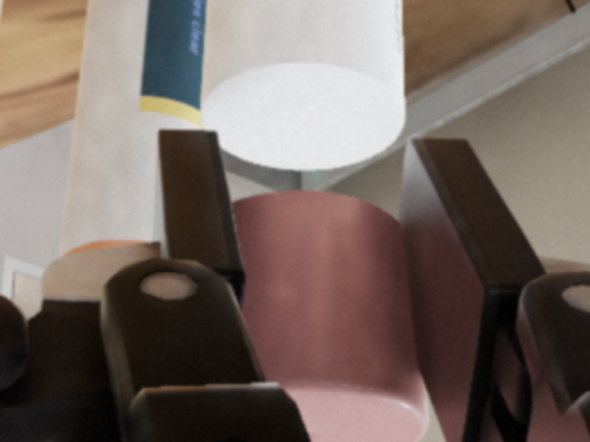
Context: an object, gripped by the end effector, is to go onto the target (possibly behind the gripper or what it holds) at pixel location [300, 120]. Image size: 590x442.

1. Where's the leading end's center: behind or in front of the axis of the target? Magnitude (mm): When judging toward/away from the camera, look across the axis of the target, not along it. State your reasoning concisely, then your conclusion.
Leading end at [296, 251], target at [300, 120]
Gap along the axis ≈ 20.9 mm
Pushed straight on, it lands at [299, 108]
Its miss has a component of 11.2 px toward the viewer
Scale that way ≈ 4.06 px/mm
Offset = 11.2 / 4.06 = 2.8 mm
Answer: in front, 2.8 mm

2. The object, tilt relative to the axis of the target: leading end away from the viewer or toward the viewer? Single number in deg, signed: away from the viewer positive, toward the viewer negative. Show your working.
If it were straight, the object would be seen about 63° from end-on
It's seen about 59° from end-on
Its back end leans 63 - 59 = 4° toward the viewer, so its leading end points away from the viewer
Answer: 4

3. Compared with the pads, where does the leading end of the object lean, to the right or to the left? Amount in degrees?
right, 2°

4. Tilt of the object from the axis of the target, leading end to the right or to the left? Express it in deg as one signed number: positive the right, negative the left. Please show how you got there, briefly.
Leading end at [296, 251]
20 mm back along its center line: [302, 400]
If it were straight, that would be at [293, 405]
The difference has a component of 8.0 px to the right
At about 8.78 px/mm, that's 8.0 / 8.78 = 0.9 mm
Its back end leans asin(0.9 / 20) = 3° that way, so its leading end points to the left
Answer: -3
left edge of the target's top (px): [199, 118]
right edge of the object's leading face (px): [411, 250]
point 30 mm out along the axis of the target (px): [297, 328]
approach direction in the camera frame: [0.11, -0.83, 0.54]
